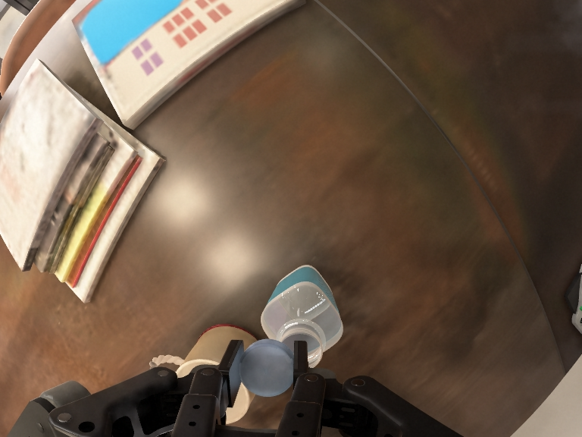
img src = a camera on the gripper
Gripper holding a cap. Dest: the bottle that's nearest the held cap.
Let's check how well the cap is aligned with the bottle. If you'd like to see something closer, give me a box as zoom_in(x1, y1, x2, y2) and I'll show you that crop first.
zoom_in(190, 277, 350, 437)
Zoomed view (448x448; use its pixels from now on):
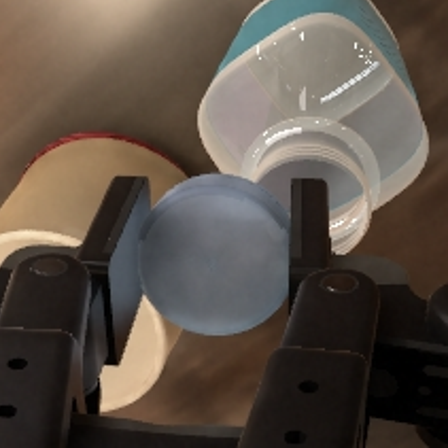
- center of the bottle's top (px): (307, 212)
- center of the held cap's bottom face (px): (220, 245)
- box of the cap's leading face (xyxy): [145, 173, 295, 315]
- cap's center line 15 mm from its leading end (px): (213, 262)
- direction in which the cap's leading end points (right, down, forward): [0.00, 0.27, 0.96]
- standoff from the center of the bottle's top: 8.5 mm
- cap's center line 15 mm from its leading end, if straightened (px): (209, 280)
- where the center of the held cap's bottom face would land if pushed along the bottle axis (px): (225, 227)
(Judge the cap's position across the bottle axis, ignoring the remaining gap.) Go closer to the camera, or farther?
Closer.
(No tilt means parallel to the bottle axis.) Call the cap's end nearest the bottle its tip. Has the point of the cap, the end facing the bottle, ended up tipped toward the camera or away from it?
Away from it
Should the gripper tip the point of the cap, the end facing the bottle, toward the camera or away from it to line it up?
Toward the camera
